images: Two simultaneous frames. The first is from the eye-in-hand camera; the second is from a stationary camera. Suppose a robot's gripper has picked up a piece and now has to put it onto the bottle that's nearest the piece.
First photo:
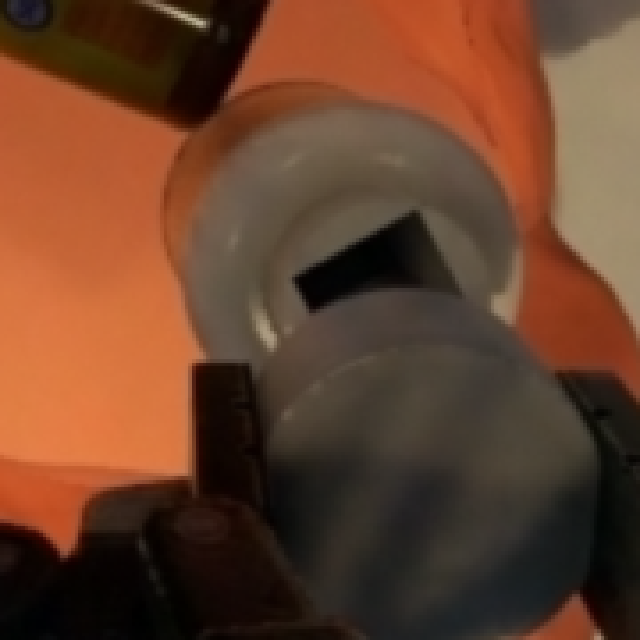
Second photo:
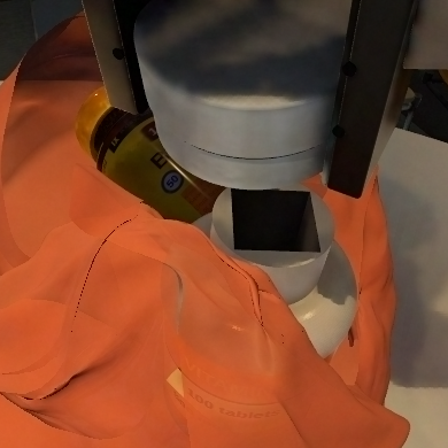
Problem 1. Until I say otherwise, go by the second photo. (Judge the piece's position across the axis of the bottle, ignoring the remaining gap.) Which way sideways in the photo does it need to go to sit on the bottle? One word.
right
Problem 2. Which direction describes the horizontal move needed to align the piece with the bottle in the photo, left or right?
Right
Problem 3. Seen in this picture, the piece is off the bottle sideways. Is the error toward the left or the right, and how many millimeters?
Toward the left, 8.3 mm
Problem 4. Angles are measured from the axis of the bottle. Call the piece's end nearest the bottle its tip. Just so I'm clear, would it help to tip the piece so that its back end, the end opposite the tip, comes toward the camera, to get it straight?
No
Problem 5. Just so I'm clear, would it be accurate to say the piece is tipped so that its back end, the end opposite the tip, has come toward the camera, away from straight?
Yes
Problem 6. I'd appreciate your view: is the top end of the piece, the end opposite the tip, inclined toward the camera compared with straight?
Yes
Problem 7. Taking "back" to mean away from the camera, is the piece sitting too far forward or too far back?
too far forward
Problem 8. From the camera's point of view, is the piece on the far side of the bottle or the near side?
The near side
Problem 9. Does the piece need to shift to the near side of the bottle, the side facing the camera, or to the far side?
far
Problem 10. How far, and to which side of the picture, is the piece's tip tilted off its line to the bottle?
6° to the right
